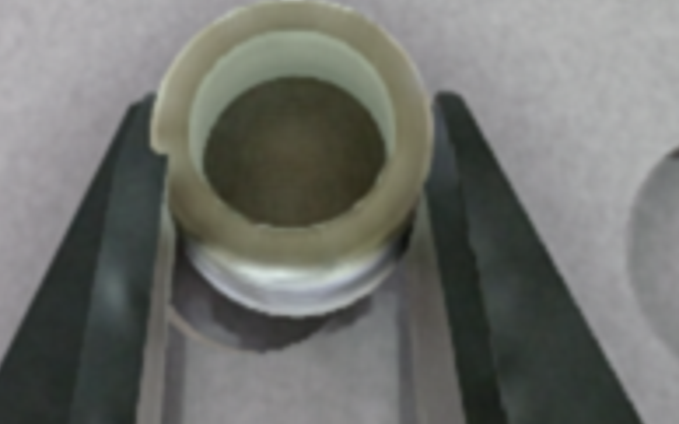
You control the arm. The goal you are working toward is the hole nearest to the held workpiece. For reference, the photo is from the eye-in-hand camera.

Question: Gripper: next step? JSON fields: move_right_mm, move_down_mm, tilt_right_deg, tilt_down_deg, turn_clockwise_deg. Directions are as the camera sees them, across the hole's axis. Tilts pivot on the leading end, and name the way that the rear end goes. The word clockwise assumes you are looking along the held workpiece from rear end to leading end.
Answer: {"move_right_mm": -3.5, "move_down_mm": 1.0, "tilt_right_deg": -3, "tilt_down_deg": 12, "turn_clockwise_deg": 0}

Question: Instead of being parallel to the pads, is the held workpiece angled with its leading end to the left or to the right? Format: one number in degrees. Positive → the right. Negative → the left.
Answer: 3

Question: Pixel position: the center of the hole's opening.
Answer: (250, 221)

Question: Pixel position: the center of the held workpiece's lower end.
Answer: (297, 194)

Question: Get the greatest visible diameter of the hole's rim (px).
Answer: 257 px

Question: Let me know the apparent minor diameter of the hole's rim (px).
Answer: 240 px

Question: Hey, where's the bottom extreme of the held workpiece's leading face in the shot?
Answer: (296, 322)

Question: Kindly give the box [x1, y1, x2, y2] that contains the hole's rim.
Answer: [131, 98, 371, 352]

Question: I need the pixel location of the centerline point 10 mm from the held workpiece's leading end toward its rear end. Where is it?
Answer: (292, 136)

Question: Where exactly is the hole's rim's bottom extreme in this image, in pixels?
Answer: (249, 354)

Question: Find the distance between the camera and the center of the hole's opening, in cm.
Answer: 9.4 cm

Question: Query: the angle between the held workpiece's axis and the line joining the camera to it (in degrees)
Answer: 17 deg

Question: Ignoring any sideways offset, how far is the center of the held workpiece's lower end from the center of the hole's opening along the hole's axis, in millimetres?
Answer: Unclear when looking along the axis: probably 0 to 10 mm. A side view would help.

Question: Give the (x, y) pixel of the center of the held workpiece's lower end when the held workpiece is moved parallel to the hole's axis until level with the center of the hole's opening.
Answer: (305, 204)
